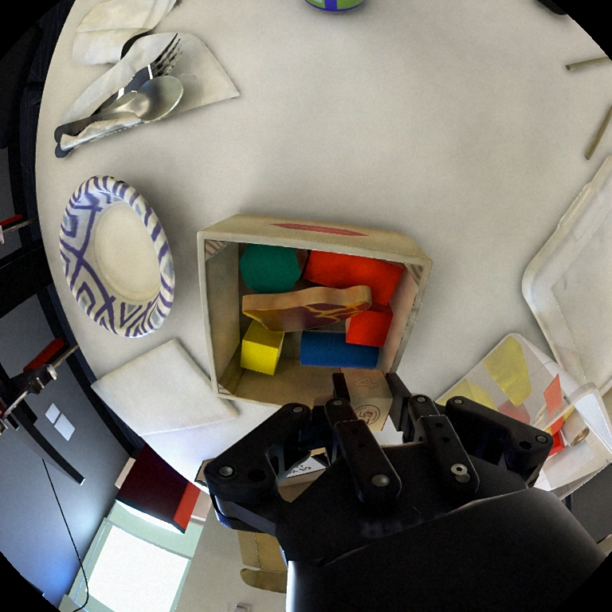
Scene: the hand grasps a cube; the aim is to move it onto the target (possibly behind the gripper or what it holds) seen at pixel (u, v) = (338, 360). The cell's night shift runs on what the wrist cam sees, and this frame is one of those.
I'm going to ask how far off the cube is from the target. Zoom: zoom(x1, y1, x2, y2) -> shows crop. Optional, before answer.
zoom(230, 300, 440, 510)
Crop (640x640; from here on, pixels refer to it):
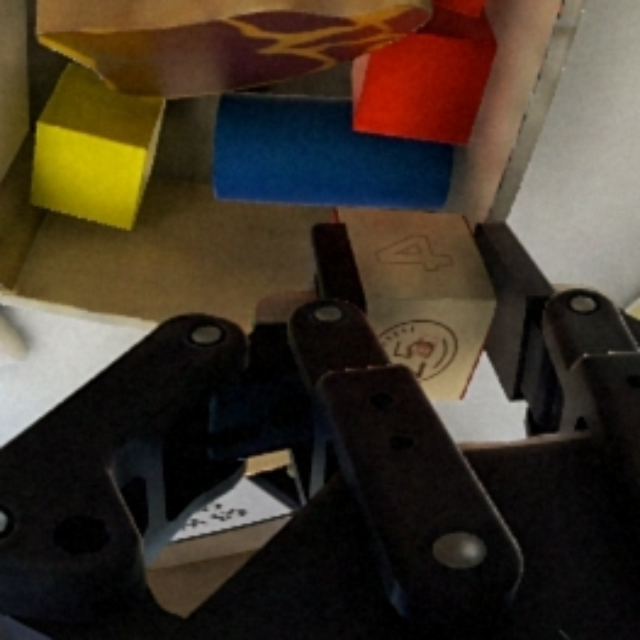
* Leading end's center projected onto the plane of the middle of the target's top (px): (381, 177)
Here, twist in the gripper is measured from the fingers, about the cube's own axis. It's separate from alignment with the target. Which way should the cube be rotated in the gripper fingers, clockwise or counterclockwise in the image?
Counterclockwise
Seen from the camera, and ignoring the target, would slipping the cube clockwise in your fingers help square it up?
No
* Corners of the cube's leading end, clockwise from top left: (332, 205), (464, 213), (433, 311), (310, 306)
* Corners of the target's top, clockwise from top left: (211, 162), (453, 174), (447, 207), (212, 195)
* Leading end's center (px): (386, 261)
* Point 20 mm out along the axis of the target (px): (330, 239)
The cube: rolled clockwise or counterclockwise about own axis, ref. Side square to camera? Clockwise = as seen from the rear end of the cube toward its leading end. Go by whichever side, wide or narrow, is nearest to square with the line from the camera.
Clockwise
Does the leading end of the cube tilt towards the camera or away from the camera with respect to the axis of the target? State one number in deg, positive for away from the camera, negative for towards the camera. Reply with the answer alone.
+5.7
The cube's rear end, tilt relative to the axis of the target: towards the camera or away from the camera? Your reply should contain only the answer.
Towards
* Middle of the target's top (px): (331, 186)
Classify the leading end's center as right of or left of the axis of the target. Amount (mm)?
Right, 13 mm
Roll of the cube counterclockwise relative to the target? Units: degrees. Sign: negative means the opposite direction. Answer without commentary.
-6.5
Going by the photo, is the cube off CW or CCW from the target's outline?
It's off 6.5° CW.
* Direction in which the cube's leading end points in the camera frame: [0.00, -0.36, 0.93]
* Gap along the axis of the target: 31 mm
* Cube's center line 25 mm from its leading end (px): (405, 337)
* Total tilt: 9.2°
